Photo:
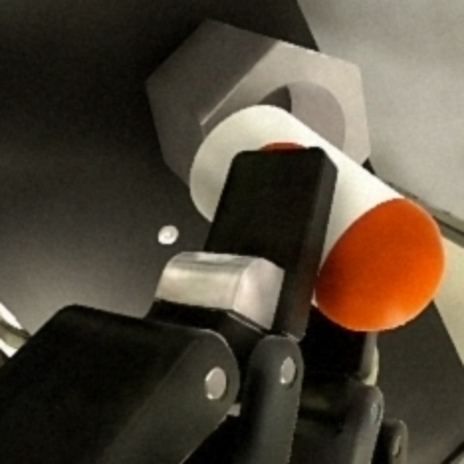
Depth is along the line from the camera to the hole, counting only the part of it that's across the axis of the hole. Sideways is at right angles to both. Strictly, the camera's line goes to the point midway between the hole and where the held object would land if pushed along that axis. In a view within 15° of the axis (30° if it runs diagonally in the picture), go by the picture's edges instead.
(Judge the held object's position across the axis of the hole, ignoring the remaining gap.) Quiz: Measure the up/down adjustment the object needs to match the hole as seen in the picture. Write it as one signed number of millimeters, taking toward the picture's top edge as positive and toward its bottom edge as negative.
+12.0 mm
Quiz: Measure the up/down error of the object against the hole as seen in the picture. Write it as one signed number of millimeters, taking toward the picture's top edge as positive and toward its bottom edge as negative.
-12.0 mm
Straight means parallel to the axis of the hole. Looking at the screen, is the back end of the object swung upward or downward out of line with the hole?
downward
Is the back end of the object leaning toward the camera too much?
No
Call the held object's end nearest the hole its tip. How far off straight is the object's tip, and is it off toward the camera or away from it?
10°, toward the camera
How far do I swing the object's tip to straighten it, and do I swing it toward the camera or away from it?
10°, away from the camera
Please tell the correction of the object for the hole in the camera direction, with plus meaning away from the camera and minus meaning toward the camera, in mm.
+14.6 mm
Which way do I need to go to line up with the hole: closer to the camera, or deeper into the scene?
Deeper into the scene.
